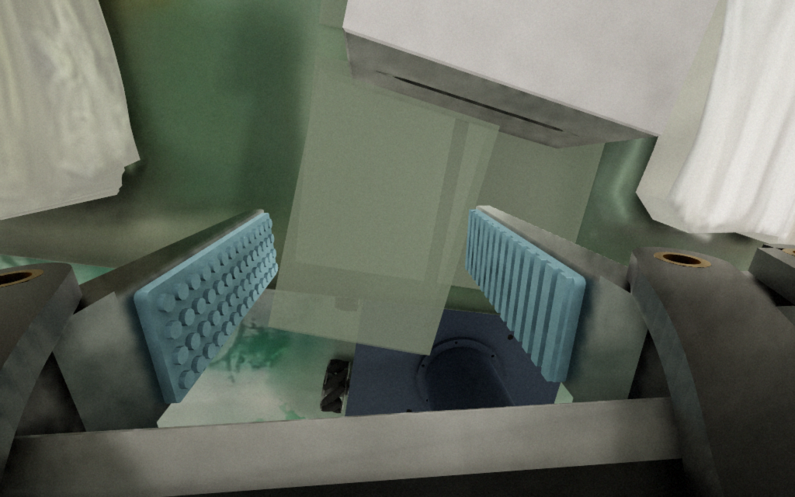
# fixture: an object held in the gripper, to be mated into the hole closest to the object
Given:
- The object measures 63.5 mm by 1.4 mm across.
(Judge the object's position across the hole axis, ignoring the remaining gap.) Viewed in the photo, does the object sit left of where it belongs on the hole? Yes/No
Yes
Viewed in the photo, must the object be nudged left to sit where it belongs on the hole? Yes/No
No
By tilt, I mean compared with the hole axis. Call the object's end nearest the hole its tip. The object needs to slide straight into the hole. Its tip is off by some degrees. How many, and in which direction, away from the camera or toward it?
2 degrees, away from the camera.
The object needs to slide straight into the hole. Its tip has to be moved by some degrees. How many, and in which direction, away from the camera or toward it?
2 degrees, toward the camera.
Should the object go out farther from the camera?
Yes
